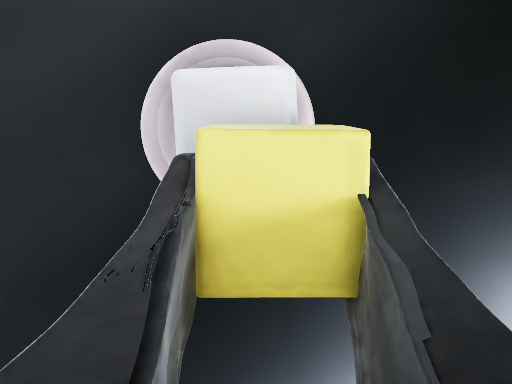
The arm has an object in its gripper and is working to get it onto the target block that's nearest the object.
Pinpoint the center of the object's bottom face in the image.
(275, 190)

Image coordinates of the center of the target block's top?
(236, 128)

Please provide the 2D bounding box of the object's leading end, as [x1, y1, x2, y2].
[210, 124, 342, 255]

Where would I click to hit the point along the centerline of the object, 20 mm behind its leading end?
(278, 204)

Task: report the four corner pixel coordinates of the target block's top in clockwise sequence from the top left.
(171, 70), (295, 65), (299, 184), (179, 190)

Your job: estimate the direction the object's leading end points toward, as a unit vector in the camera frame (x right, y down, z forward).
[0.00, -0.16, 0.99]

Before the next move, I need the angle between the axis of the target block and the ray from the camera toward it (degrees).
2

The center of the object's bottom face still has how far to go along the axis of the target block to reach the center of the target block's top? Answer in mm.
Can't tell exactly when looking along the axis: about 0 to 10 mm. A side view would settle it.

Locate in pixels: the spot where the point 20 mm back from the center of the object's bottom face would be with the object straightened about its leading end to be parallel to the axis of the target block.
(279, 201)

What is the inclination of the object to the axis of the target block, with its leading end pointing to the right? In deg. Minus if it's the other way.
1

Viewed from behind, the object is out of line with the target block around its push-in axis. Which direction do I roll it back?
Counterclockwise

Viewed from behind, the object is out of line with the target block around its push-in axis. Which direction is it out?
Clockwise

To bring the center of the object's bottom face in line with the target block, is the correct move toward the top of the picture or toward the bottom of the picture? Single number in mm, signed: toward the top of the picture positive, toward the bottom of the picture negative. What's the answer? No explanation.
16.3

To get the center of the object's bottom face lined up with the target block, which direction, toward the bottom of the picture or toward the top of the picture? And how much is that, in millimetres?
16.3 mm up

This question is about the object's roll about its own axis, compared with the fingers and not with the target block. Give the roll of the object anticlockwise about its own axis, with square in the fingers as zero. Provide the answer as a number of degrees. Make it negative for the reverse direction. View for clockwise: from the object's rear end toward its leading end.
1

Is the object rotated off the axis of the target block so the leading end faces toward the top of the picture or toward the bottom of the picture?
Up

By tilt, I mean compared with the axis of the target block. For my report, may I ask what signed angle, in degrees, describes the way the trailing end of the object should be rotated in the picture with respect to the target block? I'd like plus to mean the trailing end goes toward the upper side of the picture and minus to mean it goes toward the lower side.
+2°
